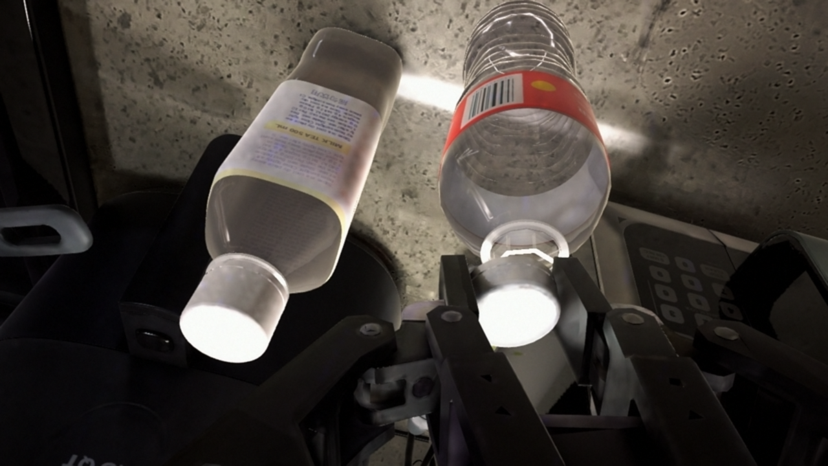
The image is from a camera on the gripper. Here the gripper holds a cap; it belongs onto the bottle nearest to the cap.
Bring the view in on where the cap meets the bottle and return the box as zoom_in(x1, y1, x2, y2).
zoom_in(430, 160, 630, 360)
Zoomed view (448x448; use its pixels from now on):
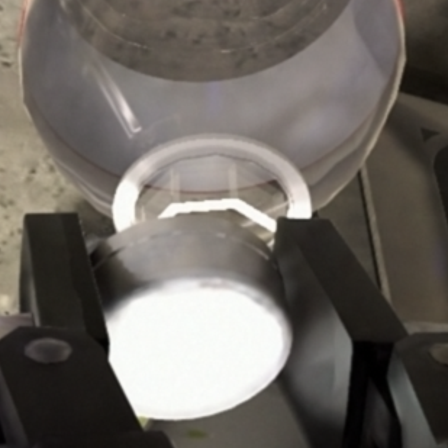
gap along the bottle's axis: 10.8 mm
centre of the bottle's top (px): (212, 258)

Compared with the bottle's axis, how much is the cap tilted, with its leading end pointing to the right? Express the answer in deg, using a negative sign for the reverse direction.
-8
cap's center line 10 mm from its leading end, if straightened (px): (174, 346)
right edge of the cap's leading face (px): (280, 280)
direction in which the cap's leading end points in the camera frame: [-0.01, -0.63, 0.78]

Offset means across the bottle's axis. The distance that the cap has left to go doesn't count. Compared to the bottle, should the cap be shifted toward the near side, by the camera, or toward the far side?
Toward the far side, 4.4 mm.

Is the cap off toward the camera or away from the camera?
toward the camera
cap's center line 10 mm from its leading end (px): (185, 346)
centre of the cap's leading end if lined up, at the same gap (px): (214, 313)
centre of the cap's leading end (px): (174, 291)
